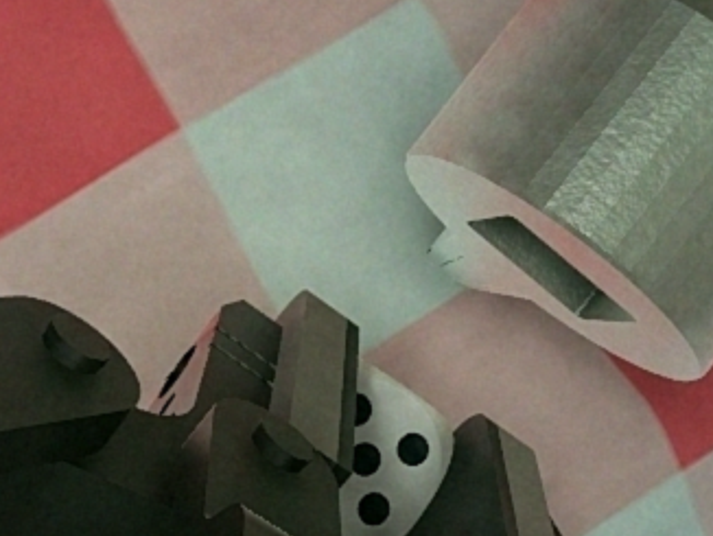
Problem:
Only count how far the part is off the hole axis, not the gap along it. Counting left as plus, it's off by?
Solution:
6.1 mm

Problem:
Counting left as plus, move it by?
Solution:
-6.1 mm

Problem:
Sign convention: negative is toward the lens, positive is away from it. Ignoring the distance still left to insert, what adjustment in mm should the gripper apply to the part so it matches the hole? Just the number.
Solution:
13.5

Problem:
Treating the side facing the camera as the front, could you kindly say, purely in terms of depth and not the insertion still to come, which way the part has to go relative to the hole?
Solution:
Toward the back

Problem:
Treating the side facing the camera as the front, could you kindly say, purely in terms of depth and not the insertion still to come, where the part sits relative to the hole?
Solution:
In front of it

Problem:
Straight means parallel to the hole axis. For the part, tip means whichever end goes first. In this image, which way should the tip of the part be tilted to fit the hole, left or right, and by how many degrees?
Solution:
Right, 4.7 degrees

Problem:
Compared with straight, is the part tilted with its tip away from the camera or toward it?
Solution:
It's tilted with its tip away from the camera.

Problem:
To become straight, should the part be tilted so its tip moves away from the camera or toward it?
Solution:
It should be tilted so its tip moves toward the camera.

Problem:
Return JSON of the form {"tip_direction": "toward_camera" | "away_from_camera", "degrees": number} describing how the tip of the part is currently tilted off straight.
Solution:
{"tip_direction": "away_from_camera", "degrees": 3.3}
